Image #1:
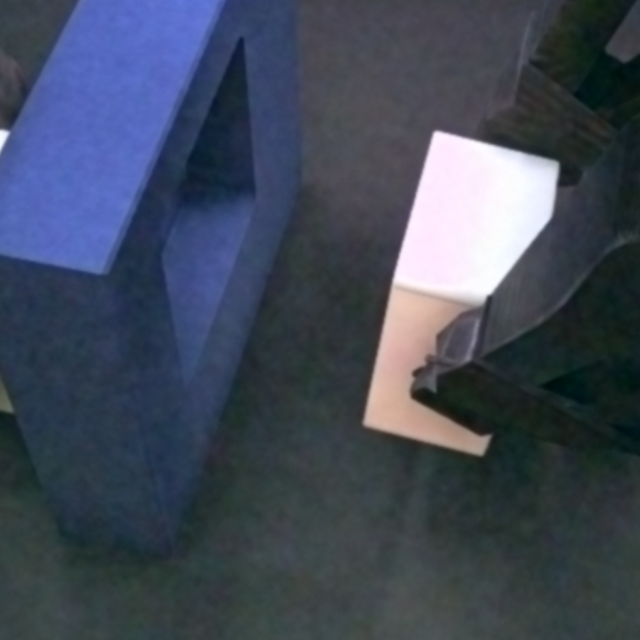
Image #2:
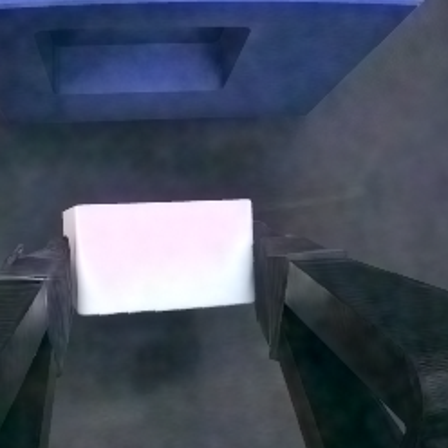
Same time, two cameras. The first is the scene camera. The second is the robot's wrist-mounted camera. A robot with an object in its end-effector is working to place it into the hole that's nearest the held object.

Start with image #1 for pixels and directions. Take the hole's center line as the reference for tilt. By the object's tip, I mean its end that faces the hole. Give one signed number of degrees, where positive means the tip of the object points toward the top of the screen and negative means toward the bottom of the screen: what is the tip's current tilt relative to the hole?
3

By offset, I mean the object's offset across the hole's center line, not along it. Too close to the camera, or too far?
Too far.

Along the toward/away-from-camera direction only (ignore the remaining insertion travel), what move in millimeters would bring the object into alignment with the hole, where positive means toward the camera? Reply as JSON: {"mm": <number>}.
{"mm": 7.4}

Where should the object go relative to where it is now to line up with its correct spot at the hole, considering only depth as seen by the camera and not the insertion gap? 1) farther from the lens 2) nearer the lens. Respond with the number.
2

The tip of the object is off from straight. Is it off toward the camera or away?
toward

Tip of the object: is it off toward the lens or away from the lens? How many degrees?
Toward the lens, 4°

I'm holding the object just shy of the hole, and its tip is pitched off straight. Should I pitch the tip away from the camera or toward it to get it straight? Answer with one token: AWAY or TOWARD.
AWAY

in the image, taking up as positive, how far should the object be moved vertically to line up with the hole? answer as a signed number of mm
+4.3 mm
